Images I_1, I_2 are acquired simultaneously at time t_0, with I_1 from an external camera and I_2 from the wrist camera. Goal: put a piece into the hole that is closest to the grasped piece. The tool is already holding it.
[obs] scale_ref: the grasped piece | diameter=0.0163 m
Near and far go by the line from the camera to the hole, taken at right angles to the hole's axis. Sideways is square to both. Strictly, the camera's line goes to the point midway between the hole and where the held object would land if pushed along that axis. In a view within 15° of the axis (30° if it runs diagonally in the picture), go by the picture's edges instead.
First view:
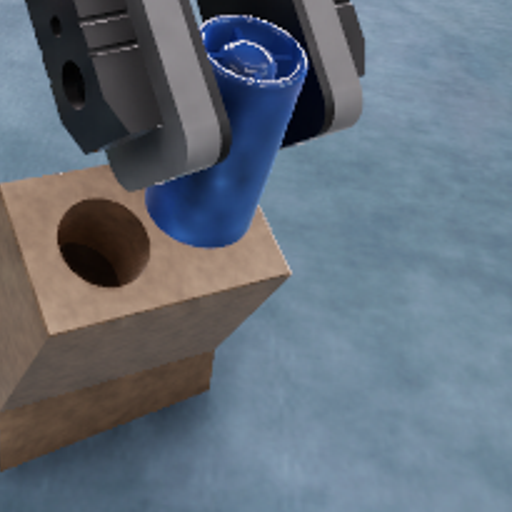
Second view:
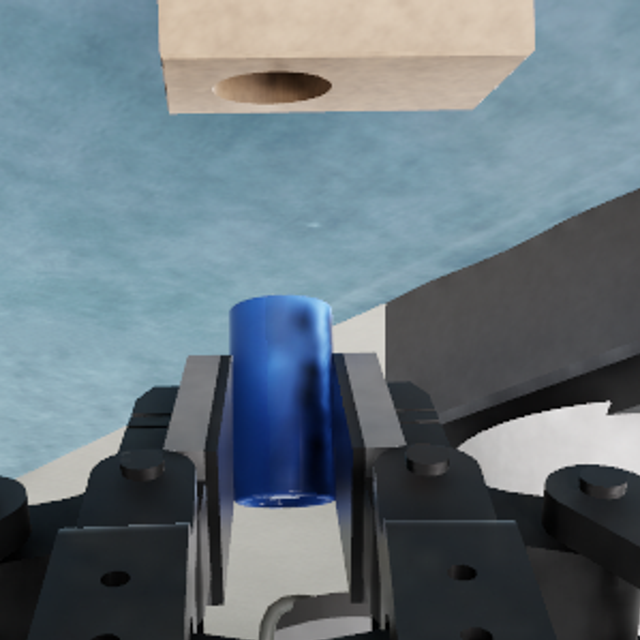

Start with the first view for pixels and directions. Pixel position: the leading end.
(197, 207)
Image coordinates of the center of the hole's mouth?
(104, 241)
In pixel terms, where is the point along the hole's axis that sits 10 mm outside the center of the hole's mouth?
(121, 215)
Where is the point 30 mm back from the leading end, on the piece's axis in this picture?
(251, 50)
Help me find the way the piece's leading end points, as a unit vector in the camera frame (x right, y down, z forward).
[-0.18, 0.77, 0.61]
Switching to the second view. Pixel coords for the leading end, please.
(280, 310)
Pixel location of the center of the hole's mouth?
(272, 88)
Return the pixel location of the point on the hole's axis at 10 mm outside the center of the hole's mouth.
(274, 157)
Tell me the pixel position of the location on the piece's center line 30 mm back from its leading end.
(285, 501)
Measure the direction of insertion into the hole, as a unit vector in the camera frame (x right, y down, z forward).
[-0.03, -1.00, -0.02]
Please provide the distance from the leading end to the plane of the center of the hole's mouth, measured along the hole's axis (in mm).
31.8 mm
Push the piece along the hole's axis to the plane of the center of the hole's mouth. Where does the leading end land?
(273, 107)
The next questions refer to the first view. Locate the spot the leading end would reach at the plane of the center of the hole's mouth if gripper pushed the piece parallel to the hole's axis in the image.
(130, 295)
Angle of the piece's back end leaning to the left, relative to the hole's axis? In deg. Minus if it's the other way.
12.6
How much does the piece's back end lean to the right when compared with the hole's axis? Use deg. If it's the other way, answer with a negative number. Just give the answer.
-12.6
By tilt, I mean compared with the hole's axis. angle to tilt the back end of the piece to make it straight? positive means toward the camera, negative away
+7.9°
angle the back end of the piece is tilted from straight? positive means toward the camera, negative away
-7.9°
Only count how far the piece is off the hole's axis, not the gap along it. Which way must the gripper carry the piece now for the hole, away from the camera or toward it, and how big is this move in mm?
Away from the camera, 5.7 mm.
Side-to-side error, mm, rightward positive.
9.1 mm
